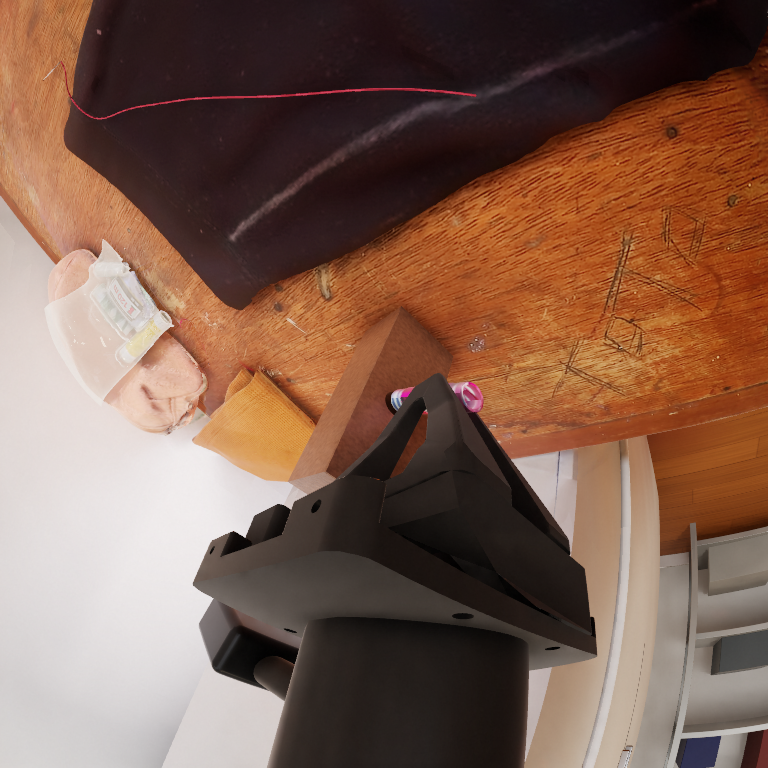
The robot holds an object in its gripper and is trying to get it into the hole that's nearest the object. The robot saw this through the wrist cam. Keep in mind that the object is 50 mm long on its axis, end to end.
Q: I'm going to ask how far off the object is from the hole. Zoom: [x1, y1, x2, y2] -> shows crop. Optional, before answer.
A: [350, 310, 510, 470]
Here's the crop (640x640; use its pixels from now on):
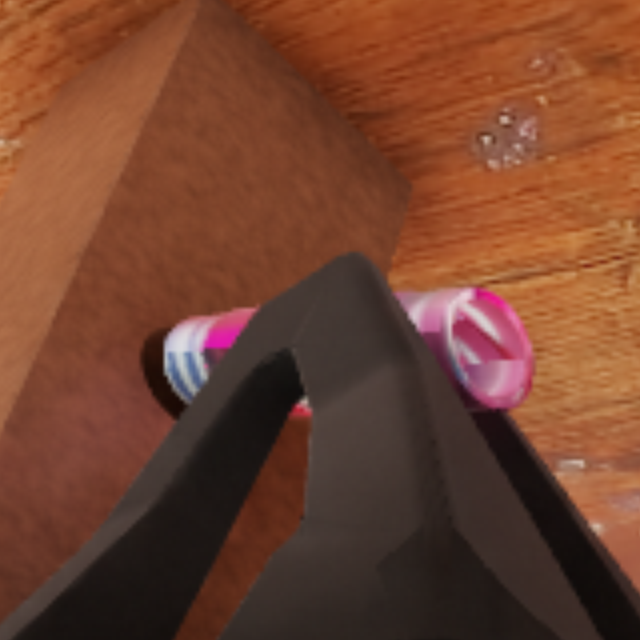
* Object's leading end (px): (206,365)
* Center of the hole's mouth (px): (188,379)
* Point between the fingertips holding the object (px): (362,331)
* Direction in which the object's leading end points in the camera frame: [-0.49, 0.07, 0.87]
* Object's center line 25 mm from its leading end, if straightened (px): (358,297)
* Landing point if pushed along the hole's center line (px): (184,375)
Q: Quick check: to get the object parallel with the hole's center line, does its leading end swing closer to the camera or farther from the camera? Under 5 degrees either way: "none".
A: Closer
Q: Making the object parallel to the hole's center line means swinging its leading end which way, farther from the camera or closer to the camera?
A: Closer
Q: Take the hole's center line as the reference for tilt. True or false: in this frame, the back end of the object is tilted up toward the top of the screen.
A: False
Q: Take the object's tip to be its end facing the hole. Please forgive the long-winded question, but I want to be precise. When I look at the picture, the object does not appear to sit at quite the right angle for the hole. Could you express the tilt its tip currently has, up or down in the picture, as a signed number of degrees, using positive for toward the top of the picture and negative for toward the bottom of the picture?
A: +11°
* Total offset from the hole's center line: 1 mm
